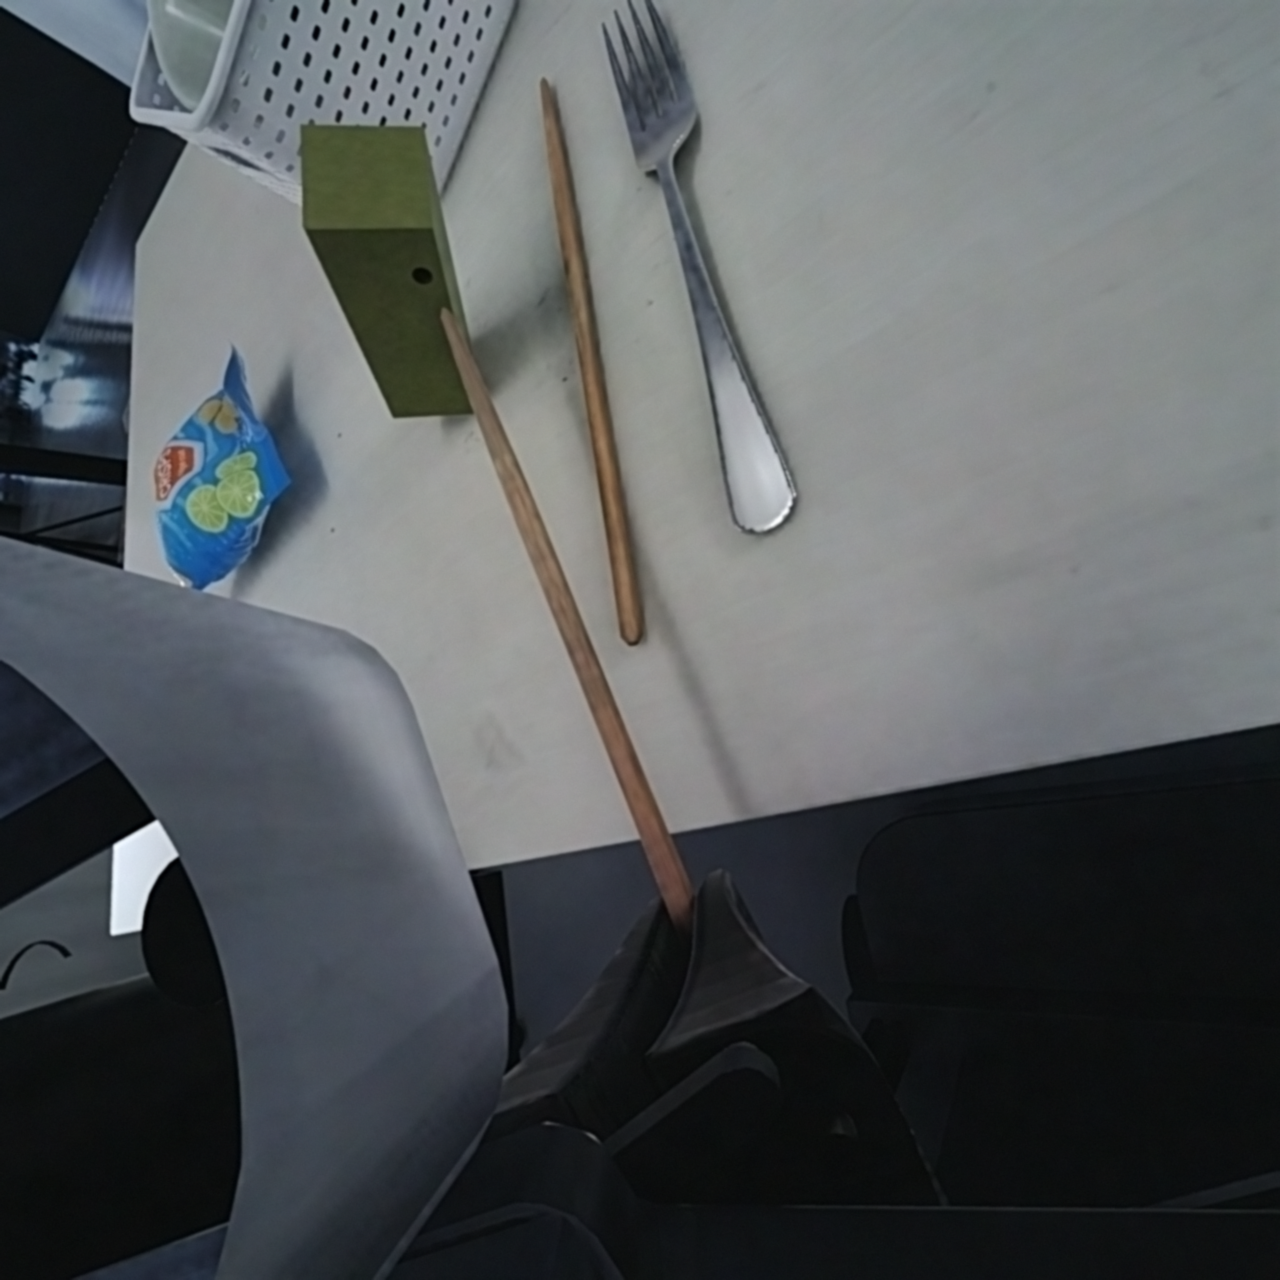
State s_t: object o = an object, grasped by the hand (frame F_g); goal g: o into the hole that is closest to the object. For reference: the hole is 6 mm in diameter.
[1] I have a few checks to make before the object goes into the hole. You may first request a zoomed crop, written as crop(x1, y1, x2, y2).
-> crop(370, 240, 540, 410)
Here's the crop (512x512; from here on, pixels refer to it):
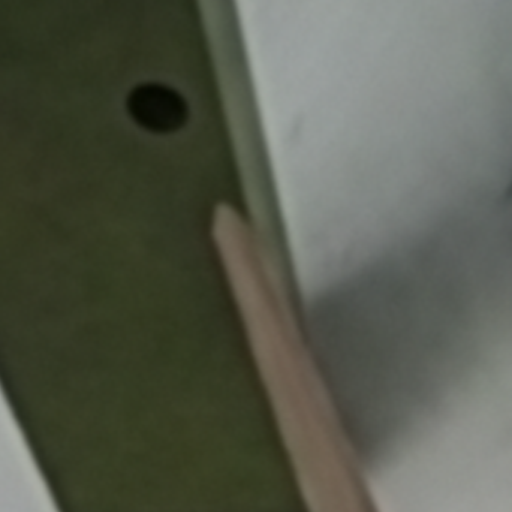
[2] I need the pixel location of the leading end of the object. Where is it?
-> [223, 209]
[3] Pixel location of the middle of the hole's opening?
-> [158, 108]
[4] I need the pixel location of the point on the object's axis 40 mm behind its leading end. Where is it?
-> [336, 492]
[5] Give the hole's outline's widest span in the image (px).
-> 64 px
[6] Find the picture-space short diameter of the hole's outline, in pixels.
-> 48 px
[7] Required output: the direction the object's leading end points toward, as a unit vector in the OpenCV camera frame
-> [-0.38, -0.87, 0.31]
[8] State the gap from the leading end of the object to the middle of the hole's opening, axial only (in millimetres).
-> 8.8 mm
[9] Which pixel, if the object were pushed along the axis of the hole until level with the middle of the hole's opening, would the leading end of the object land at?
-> [217, 140]
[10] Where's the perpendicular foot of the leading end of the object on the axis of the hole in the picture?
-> [163, 178]
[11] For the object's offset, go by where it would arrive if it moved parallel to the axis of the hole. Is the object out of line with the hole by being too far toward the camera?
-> No
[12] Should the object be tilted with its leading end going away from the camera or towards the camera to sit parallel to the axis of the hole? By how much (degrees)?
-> Towards, 9.1°
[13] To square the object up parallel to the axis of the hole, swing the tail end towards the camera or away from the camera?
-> Away
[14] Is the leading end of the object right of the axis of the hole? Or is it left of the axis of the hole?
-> Right
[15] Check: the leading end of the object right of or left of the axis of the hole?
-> Right
